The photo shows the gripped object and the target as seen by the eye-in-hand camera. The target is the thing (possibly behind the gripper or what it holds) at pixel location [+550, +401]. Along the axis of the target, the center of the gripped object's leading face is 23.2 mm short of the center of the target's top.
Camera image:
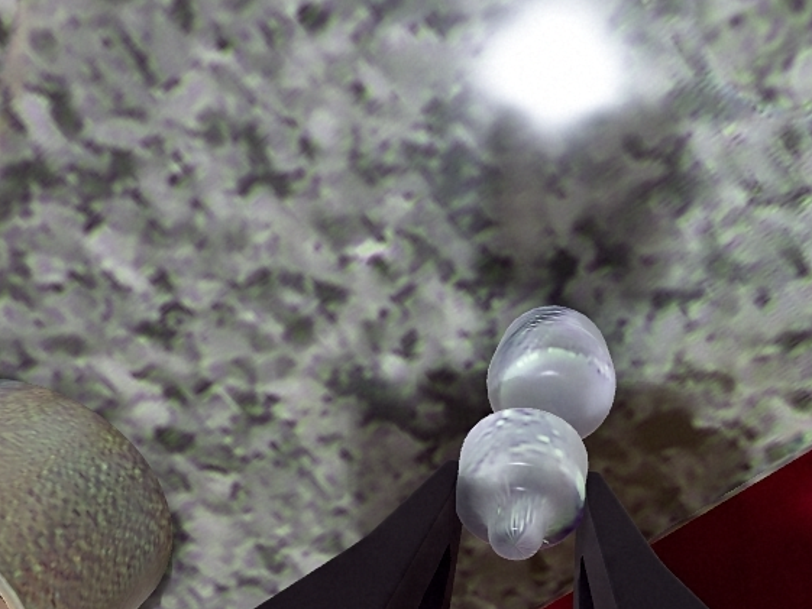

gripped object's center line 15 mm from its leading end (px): (518, 516)
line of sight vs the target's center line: 23 degrees
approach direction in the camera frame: [0.02, -0.32, 0.95]
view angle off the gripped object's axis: 41 degrees
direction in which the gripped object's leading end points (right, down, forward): [0.04, -0.53, 0.85]
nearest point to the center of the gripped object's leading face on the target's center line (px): (547, 450)
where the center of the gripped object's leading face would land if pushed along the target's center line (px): (531, 405)

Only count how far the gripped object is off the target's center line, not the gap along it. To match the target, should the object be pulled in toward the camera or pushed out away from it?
Pulled in

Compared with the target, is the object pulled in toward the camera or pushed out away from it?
Pushed out

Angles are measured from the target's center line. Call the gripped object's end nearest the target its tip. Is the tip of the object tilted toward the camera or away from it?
toward

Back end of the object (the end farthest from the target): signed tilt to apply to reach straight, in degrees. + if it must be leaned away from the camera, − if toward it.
-13°
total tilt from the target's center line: 13 degrees
